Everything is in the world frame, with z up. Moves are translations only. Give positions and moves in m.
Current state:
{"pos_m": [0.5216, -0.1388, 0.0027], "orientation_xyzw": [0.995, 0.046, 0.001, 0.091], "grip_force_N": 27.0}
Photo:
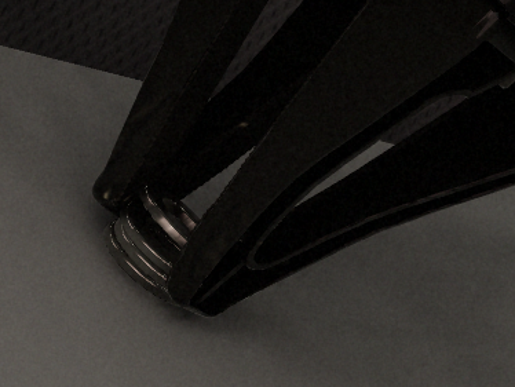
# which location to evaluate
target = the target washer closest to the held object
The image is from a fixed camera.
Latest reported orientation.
[0.995, 0.046, 0.001, 0.091]
